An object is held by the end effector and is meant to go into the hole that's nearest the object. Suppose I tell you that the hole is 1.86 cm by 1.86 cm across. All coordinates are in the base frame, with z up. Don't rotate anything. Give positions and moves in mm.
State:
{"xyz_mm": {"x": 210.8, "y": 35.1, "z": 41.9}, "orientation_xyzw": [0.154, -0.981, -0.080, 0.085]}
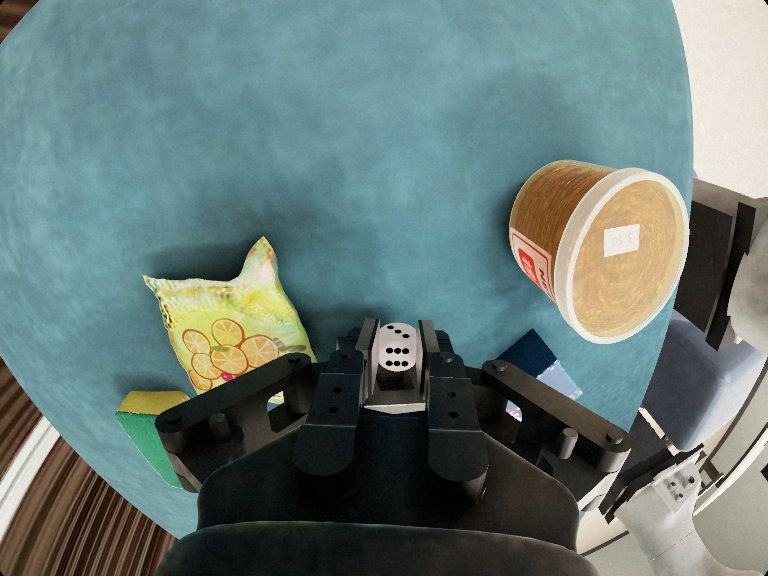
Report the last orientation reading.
[0.154, -0.981, -0.080, 0.085]
